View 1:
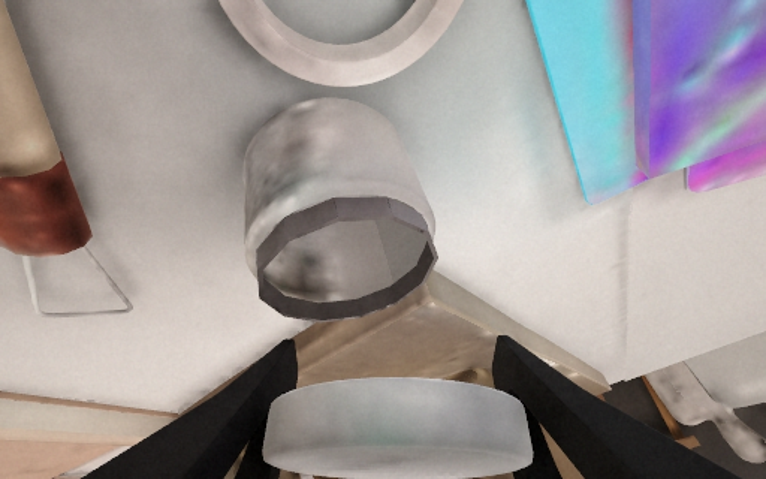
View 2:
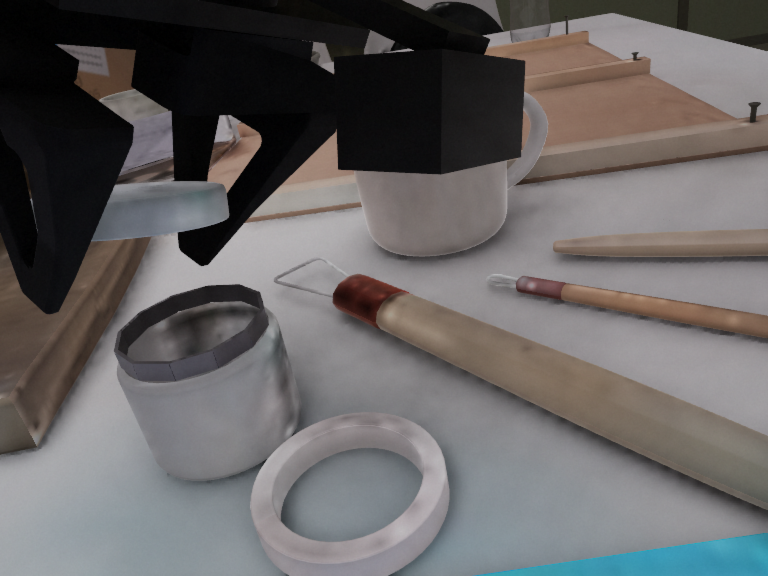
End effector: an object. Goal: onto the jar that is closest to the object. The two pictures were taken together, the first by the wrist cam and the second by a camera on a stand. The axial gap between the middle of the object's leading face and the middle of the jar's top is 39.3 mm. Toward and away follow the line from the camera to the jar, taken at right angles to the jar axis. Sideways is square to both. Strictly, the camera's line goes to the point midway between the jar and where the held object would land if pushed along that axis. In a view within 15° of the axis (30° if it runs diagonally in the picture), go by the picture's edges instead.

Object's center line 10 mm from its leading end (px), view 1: (396,463)
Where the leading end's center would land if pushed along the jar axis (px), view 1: (363,283)
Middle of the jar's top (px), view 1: (351,277)
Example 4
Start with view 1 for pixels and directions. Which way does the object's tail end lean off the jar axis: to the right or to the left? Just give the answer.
Left
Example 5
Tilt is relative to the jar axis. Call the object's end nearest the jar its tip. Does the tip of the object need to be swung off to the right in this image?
No.
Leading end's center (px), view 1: (396,416)
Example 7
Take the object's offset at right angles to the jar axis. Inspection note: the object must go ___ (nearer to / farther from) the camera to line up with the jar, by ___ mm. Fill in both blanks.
Nearer to, 5.0 mm
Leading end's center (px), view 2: (135,223)
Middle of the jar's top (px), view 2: (190,320)
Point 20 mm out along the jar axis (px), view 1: (364,339)
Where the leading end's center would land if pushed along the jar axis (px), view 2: (174,323)
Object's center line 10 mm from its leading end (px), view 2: (130,193)
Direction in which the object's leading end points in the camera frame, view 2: [0.05, 0.96, 0.27]
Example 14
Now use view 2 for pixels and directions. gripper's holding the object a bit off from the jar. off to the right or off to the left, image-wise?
to the left
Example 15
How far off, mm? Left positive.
5.7 mm
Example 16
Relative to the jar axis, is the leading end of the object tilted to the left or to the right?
Left
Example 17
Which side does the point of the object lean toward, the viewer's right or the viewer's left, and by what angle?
The viewer's left, 11°
